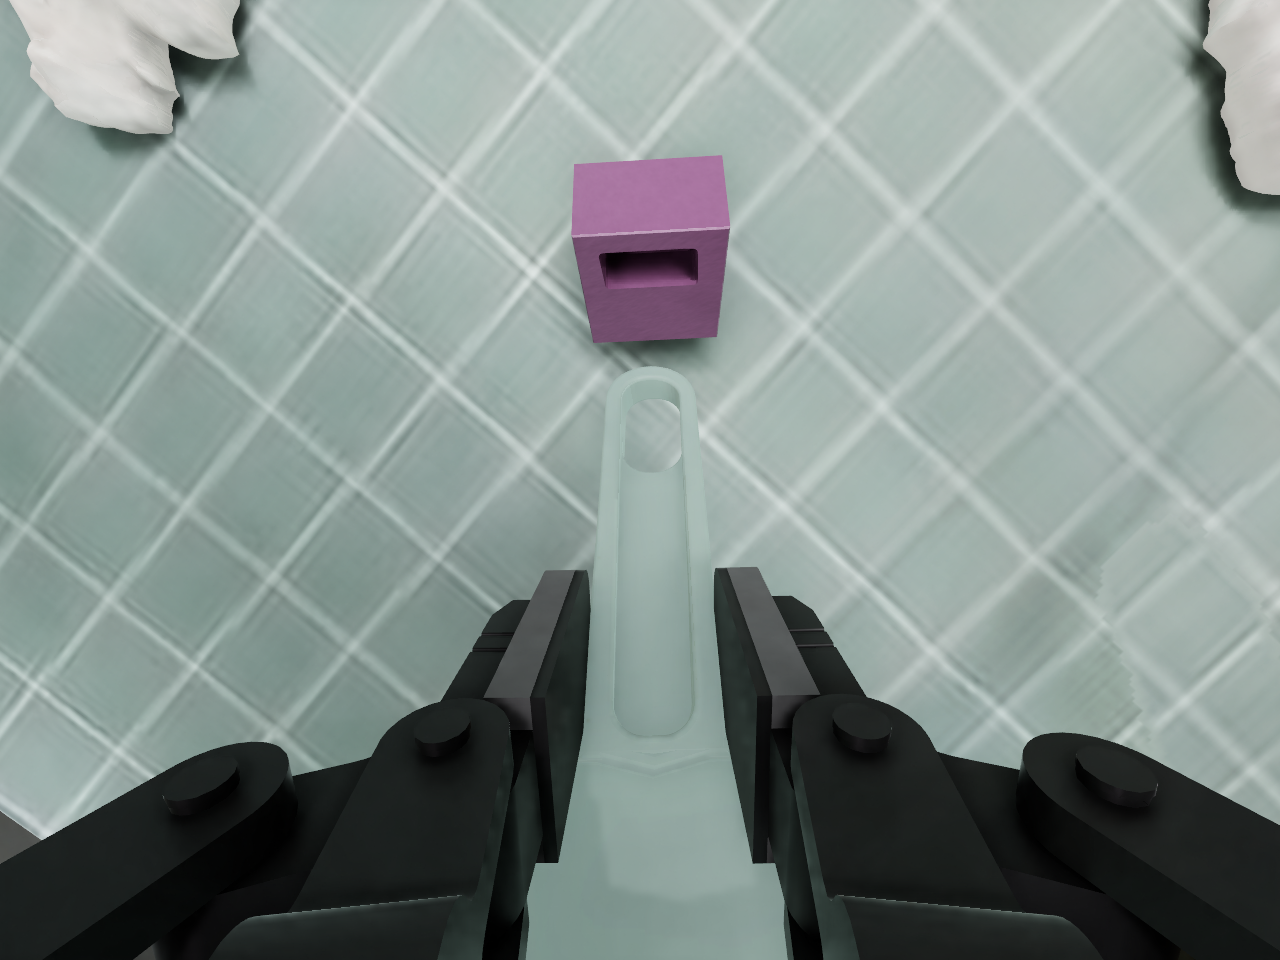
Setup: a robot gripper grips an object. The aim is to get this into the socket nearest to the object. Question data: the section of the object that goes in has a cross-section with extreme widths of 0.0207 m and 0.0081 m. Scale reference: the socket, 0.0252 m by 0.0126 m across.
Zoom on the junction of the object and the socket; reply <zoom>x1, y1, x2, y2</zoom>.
<zoom>400, 170, 1060, 830</zoom>
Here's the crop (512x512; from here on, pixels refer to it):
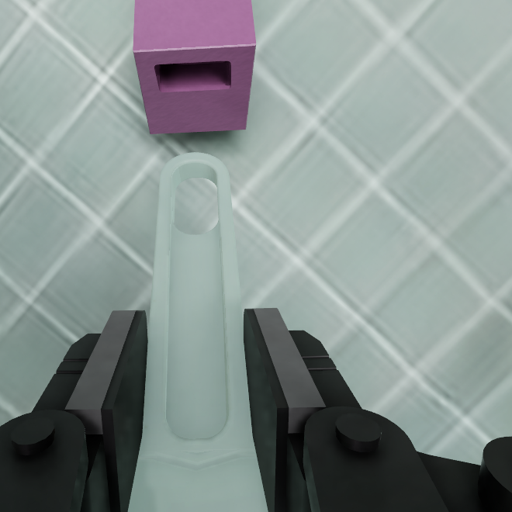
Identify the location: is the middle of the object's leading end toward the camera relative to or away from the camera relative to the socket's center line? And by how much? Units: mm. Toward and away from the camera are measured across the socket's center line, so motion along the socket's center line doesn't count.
3 mm away
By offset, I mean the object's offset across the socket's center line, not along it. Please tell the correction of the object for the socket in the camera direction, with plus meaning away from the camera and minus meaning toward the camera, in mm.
-3 mm
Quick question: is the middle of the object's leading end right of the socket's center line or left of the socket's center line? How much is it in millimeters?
0 mm
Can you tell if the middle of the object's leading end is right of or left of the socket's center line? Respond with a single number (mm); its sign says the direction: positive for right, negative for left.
0
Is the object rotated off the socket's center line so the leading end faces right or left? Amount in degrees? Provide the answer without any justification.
1° right
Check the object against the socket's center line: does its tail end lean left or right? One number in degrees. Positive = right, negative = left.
-1
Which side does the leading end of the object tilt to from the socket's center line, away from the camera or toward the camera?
Away
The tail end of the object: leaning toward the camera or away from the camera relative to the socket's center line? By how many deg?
10° toward
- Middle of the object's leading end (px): x=195, y=159
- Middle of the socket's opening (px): x=193, y=77
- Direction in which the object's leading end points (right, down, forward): [0.01, -0.83, 0.56]
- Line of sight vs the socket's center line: 46°
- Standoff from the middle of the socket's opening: 31 mm
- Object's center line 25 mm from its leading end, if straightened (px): x=198, y=233
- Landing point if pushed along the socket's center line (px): x=193, y=83
